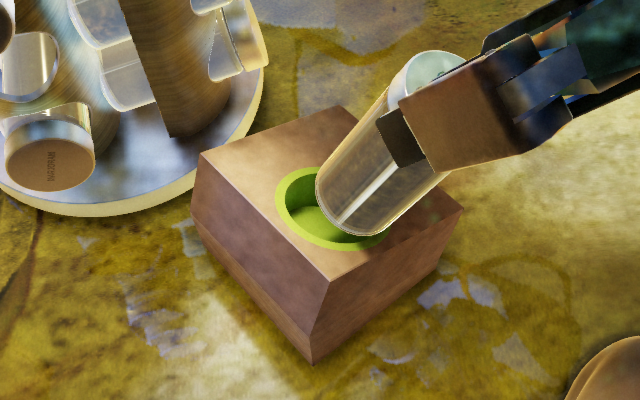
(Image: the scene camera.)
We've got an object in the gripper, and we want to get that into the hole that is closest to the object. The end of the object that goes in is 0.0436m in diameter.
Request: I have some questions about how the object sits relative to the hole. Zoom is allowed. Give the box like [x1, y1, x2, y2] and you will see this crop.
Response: [240, 50, 500, 310]
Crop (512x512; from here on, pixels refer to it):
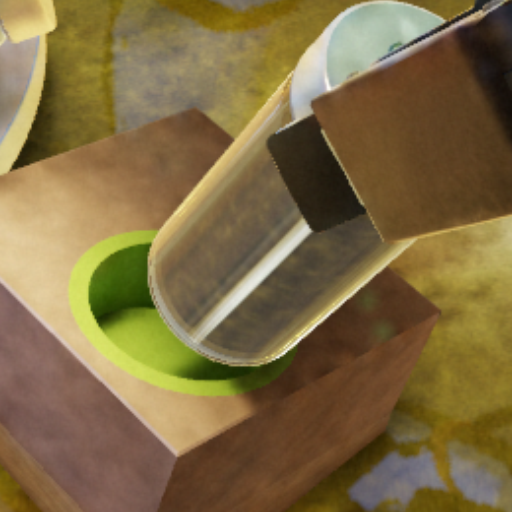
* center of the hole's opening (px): [185, 308]
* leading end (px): [224, 289]
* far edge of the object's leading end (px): [251, 228]
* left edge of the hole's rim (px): [91, 275]
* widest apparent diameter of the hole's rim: 198 px
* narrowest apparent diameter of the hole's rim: 129 px
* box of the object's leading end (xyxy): [145, 215, 299, 367]
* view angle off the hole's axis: 49°
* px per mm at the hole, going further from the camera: 2.6
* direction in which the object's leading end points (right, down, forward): [-0.39, 0.43, 0.82]
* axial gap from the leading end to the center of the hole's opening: 7.4 mm
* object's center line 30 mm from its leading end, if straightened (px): [258, 197]
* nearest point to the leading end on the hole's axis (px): [192, 287]
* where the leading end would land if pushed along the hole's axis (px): [216, 311]
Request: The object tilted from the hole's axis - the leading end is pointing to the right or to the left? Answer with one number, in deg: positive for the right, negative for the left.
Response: -14
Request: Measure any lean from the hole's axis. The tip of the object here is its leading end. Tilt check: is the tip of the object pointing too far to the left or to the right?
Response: left
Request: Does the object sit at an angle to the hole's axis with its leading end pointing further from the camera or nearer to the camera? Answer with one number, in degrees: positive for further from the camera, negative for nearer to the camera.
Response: 16
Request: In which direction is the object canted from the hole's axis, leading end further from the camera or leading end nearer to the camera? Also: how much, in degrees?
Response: further, 16°
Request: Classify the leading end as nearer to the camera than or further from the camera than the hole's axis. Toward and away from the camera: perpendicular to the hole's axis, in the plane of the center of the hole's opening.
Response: further
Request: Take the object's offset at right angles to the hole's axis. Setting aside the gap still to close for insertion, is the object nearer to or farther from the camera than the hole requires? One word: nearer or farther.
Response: farther
